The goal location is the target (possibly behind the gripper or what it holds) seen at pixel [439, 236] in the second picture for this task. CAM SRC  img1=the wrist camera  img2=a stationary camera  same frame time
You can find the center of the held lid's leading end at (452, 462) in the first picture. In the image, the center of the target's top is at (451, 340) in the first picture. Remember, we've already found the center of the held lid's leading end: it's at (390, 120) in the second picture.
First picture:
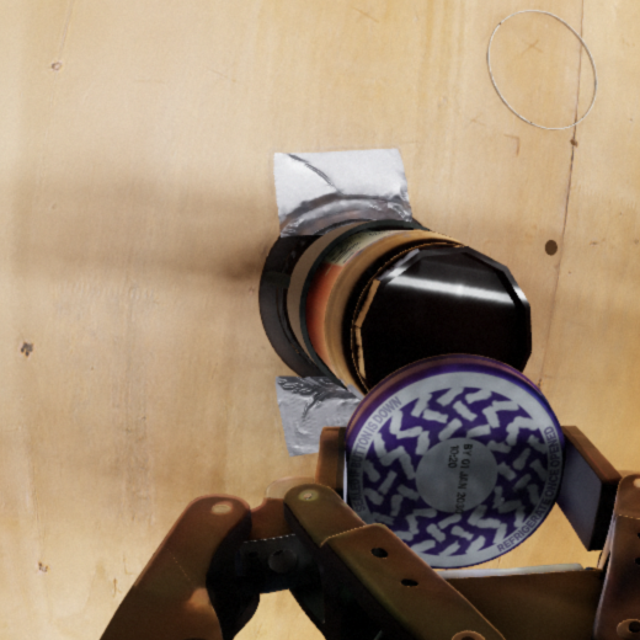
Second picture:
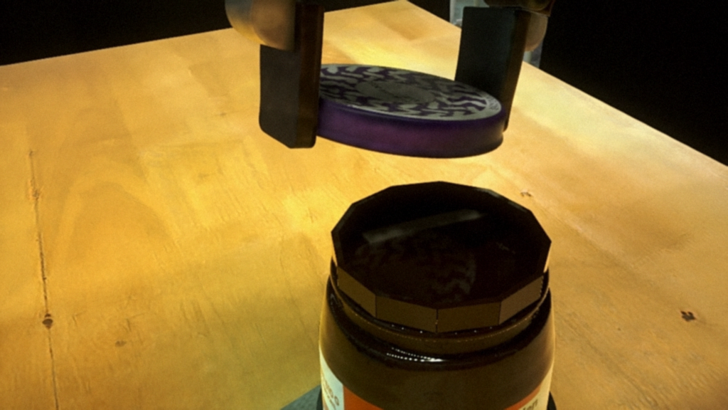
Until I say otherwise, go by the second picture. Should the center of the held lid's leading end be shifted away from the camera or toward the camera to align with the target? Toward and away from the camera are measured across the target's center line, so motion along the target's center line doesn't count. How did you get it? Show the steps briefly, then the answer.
The second picture: leading end at (390, 120), target at (439, 236)
The first picture: leading end at (452, 462), target at (451, 340)
Let g be the gap along the axis, d the offset away from the second picture's camera, and s the offset to the right in the second picture
s ≈ -14.6 mm
In the second picture it looks 33.8 mm out along the axis: 0.82 g + 0.57 d + 0.03 s = 33.8
In the first picture it looks 32.8 mm across the axis (down is positive): 0.98 d - 0.22 s = 32.8
Solving: g = 20.8 mm, d = 30.2 mm
So: Toward
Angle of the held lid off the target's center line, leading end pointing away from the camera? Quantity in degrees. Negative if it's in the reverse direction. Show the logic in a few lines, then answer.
Leading end at (390, 120)
10 mm back along its center line: (396, 87)
If it were straight, that would be at (390, 89)
The difference has a component of 2.5 px away from the camera
At about 1.35 px/mm, that's 2.5 / 1.35 = 1.9 mm
Its tail end leans asin(1.9 / 10) = 11° that way, so its leading end points toward the camera
So: -11
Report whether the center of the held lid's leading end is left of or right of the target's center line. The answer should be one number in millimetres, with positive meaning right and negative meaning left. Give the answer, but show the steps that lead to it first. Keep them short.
Leading end at (390, 120), target at (439, 236)
Gap along the axis ≈ 20.5 mm
Pushed straight on, it lands at (391, 179)
Its miss has a component of 49.3 px left
Scale that way ≈ 3.38 px/mm
Offset = 49.3 / 3.38 = 14.6 mm
So: -14.6
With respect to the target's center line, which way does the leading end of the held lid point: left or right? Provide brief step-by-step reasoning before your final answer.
Leading end at (390, 120)
10 mm back along its center line: (396, 87)
If it were straight, that would be at (390, 89)
The difference has a component of 5.2 px right
At about 3.42 px/mm, that's 5.2 / 3.42 = 1.5 mm
Its tail end leans asin(1.5 / 10) = 9° that way, so its leading end points left
So: Left
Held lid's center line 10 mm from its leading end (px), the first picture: (457, 478)
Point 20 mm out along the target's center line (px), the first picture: (478, 352)
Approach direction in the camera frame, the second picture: [0.03, 0.84, 0.54]
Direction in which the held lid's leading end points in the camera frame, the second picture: [-0.14, 0.92, 0.38]
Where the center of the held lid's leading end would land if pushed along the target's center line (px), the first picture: (429, 440)
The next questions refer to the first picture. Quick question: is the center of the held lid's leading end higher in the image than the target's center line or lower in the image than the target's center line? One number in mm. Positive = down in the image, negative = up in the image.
33.1
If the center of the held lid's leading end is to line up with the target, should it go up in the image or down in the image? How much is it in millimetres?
Up, 33.1 mm
